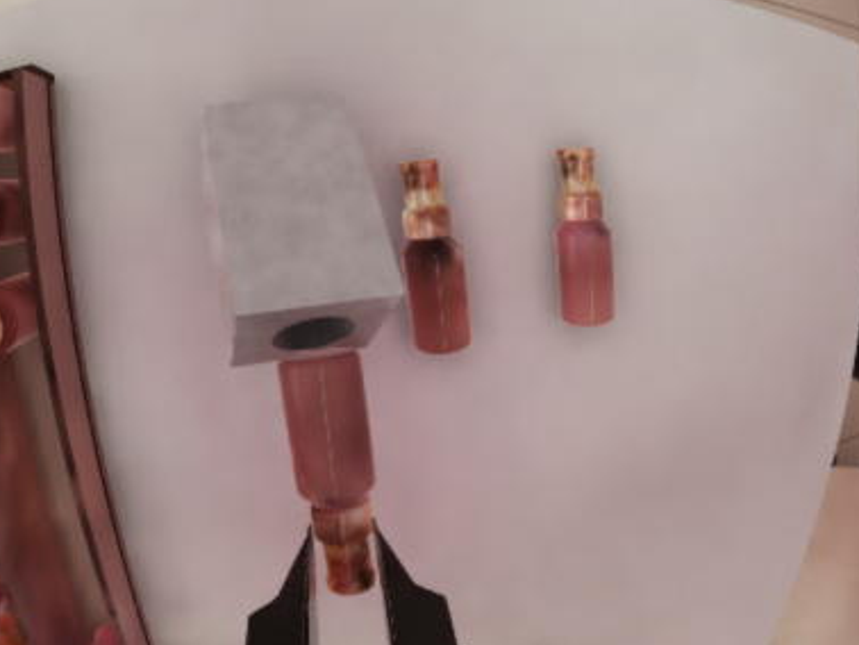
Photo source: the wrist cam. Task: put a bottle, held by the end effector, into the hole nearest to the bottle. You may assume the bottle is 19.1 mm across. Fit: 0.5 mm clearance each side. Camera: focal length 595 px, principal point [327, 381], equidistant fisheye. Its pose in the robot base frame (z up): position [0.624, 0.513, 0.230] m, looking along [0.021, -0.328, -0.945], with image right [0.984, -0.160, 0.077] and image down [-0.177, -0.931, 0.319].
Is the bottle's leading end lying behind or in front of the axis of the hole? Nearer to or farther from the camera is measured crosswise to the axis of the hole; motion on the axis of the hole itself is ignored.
in front
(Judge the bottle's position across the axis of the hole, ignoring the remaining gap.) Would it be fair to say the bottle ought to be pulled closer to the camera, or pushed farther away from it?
pushed
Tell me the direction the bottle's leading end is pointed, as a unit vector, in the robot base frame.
[0.03, 0.99, -0.14]
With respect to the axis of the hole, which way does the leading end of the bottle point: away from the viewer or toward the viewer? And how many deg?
toward, 25°
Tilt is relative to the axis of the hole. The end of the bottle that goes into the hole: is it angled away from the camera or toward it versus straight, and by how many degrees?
Toward the camera, 25°
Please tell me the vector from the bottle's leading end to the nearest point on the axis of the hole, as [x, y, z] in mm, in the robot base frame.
[0.2, -2.4, -3.7]
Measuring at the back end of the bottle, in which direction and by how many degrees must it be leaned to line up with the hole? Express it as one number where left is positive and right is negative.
-4°
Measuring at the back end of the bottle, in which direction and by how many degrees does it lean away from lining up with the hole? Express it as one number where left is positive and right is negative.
+4°
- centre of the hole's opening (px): [313, 334]
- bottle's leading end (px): [317, 352]
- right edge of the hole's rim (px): [356, 324]
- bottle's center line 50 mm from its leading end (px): [347, 553]
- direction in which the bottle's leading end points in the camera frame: [-0.14, -0.97, -0.19]
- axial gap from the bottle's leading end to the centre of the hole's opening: 6 mm
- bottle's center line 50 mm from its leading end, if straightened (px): [367, 577]
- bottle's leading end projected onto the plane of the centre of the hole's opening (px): [311, 328]
